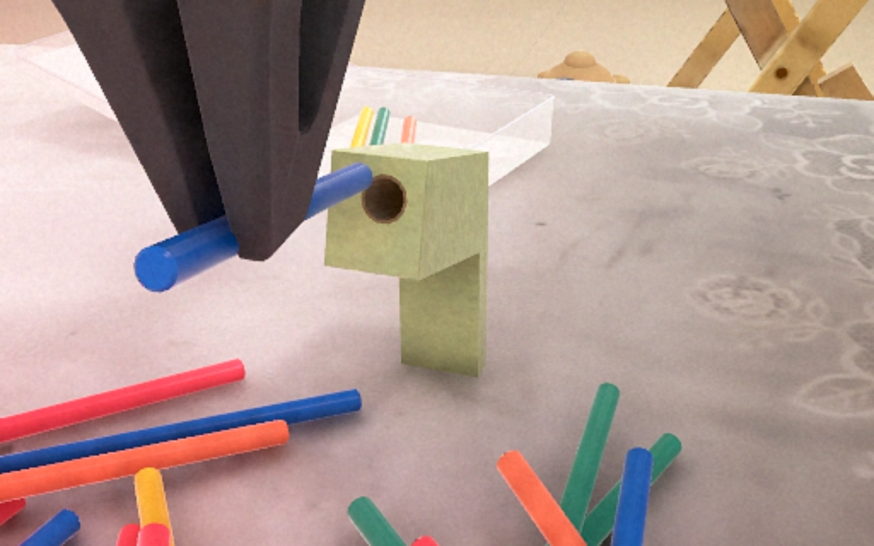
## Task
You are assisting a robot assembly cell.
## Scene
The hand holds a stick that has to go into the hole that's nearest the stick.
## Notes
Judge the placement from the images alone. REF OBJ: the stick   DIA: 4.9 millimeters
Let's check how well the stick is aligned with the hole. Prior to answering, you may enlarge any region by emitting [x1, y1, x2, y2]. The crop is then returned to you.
[240, 90, 450, 300]
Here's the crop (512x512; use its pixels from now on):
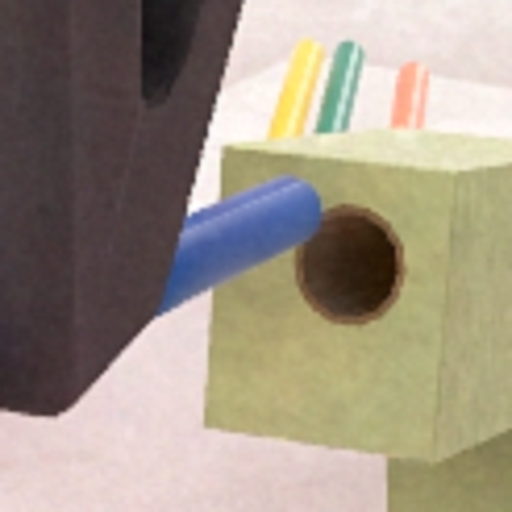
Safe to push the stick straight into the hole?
No. Tilt the stick's tail end 5° toward the top of the picture and 6° to the far side, pivoting on its leading end. Move the stick 4.6 mm toward the bottom of the picture. Then guide it straight in.
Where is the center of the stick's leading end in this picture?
(290, 209)
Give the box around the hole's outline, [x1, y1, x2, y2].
[301, 213, 398, 317]
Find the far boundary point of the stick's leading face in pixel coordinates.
(257, 216)
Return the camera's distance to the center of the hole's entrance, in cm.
18.2 cm
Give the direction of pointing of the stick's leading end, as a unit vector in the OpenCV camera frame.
[0.20, -0.21, 0.95]
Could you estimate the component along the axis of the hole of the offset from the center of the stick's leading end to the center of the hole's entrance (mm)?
6.4
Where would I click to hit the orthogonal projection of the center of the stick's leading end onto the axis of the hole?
(315, 273)
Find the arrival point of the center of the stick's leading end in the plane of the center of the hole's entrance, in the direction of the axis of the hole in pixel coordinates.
(325, 204)
